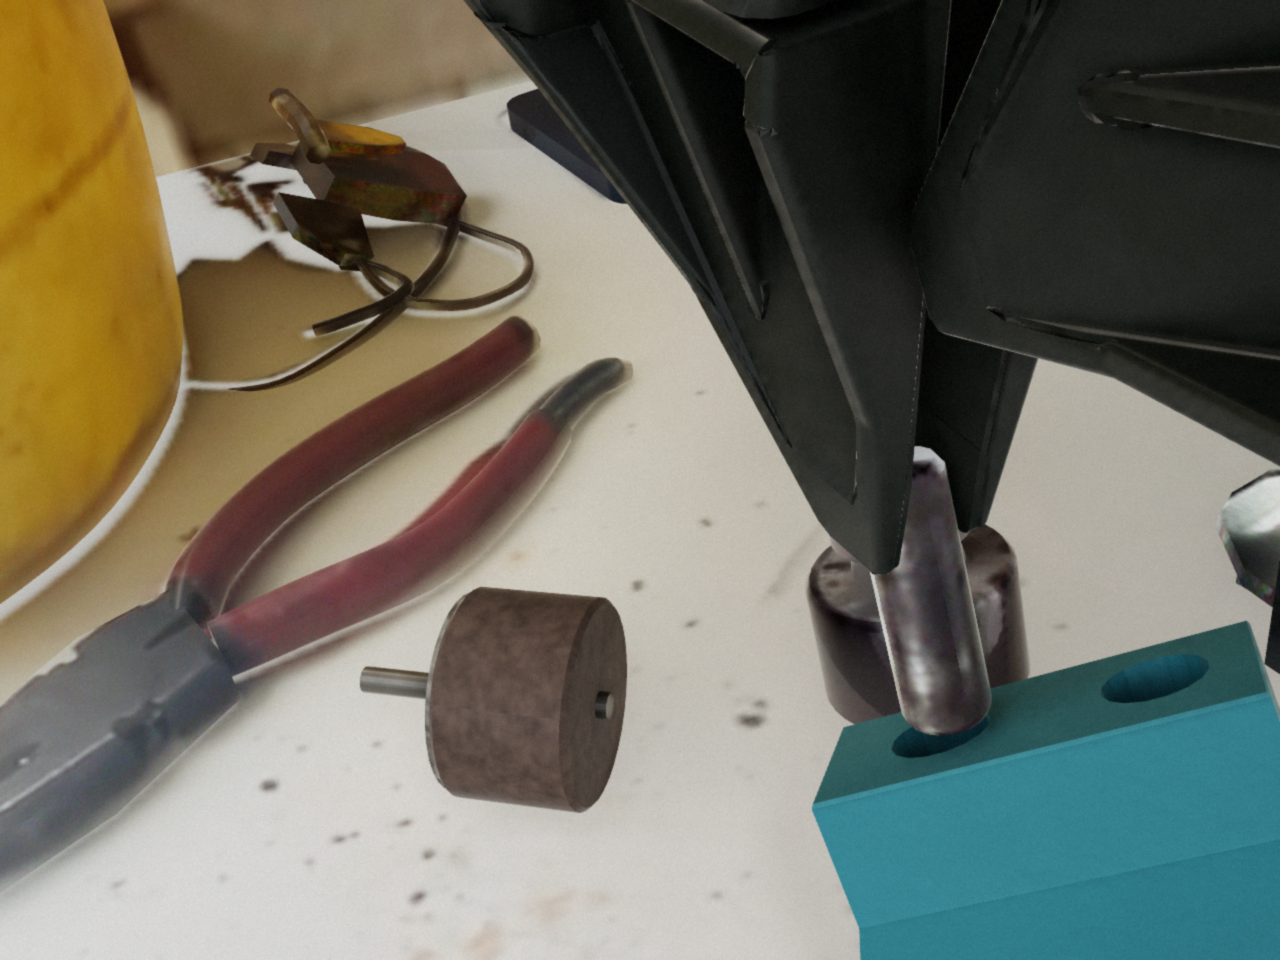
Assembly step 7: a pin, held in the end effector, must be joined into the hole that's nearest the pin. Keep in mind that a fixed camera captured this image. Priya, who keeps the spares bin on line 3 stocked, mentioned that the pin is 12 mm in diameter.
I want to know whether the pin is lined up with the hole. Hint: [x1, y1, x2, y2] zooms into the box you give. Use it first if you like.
[740, 370, 1130, 760]
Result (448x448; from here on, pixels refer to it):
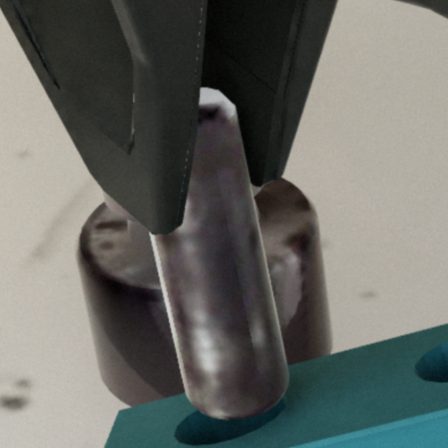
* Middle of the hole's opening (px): (230, 417)
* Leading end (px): (239, 395)
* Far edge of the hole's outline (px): (223, 397)
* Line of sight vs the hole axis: 70 degrees
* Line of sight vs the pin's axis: 59 degrees
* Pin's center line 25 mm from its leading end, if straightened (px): (165, 202)
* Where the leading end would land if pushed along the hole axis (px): (247, 415)
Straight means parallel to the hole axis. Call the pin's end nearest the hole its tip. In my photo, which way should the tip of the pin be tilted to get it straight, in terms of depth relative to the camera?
Toward the camera
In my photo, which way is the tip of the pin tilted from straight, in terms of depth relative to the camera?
Away from the camera
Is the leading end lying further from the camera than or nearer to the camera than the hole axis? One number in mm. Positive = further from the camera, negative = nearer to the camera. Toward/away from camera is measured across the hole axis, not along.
-1
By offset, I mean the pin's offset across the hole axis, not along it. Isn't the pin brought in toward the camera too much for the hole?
Yes
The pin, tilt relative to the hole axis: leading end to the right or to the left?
Left
